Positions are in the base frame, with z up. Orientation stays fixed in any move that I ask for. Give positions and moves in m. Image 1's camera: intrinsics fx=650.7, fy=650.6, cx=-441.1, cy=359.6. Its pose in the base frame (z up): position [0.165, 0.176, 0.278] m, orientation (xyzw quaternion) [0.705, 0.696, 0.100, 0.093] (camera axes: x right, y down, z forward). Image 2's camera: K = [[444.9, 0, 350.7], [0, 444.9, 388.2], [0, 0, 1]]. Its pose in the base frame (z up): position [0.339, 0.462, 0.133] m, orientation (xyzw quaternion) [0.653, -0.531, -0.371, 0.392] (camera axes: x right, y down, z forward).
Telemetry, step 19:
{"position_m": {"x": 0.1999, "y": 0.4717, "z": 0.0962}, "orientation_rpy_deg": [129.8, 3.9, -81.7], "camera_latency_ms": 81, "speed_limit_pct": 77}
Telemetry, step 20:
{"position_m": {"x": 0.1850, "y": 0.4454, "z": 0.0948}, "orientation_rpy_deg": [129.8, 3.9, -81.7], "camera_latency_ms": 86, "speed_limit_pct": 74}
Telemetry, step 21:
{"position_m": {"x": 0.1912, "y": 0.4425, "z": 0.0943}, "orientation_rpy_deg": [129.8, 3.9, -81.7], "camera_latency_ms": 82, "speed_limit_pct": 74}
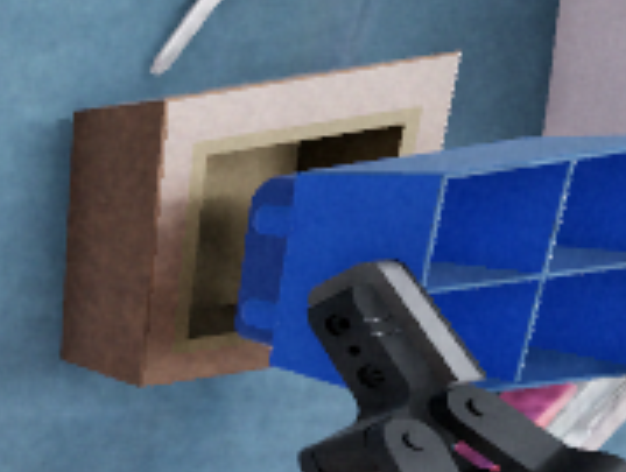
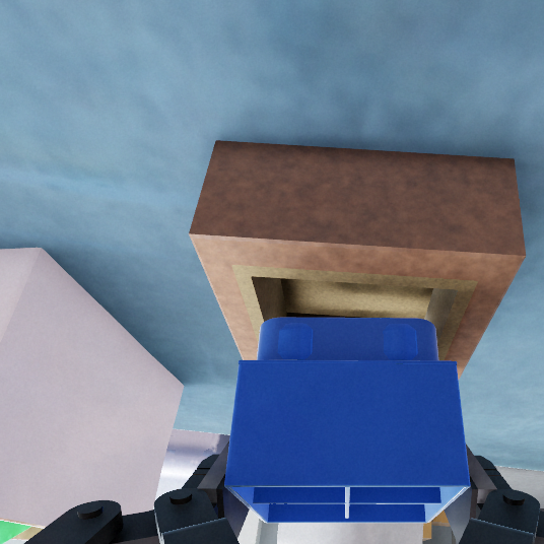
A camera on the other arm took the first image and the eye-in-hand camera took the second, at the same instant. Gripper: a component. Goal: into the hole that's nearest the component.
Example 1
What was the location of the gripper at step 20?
{"x": 0.1850, "y": 0.4454, "z": 0.0948}
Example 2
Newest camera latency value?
82 ms
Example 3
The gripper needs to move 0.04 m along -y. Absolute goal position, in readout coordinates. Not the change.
{"x": 0.1912, "y": 0.4025, "z": 0.0943}
